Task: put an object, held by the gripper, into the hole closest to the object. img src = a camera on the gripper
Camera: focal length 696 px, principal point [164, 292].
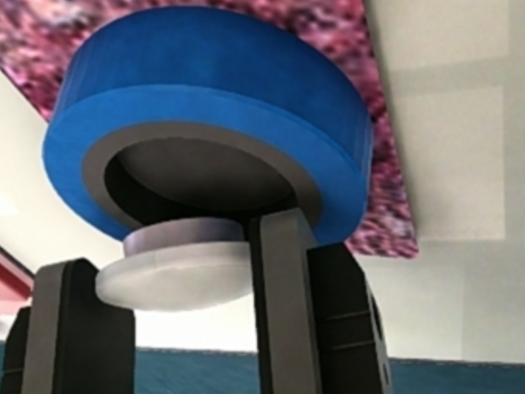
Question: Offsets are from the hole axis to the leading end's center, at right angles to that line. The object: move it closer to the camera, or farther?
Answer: Closer
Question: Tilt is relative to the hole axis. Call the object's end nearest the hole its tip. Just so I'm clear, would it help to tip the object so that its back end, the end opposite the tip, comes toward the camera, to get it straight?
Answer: Yes
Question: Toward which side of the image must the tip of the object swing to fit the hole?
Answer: Right
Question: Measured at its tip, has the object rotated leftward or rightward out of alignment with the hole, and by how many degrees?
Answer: Leftward, 18.6°
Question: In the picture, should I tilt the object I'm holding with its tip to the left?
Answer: No
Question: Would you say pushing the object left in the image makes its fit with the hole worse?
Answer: Yes
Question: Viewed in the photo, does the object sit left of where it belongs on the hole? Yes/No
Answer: Yes
